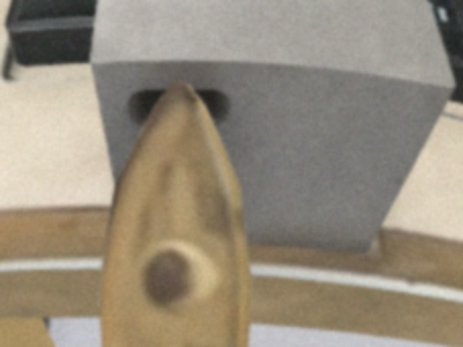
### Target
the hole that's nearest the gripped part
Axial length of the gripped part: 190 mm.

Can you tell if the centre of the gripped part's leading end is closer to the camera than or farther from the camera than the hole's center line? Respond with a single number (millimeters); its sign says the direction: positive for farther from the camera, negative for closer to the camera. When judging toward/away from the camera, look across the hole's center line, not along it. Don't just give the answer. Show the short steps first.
Leading end at (179, 86), hole at (178, 108)
Gap along the axis ≈ 1.0 mm
Pushed straight in, it lands at (179, 82)
Its miss has a component of 26.1 px closer to the camera
Scale that way ≈ 3.96 px/mm
Offset = 26.1 / 3.96 = 6.6 mm
So: -6.6

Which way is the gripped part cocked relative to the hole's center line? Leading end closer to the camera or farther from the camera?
closer
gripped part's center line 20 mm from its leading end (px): (178, 199)
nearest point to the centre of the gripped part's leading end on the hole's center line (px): (178, 113)
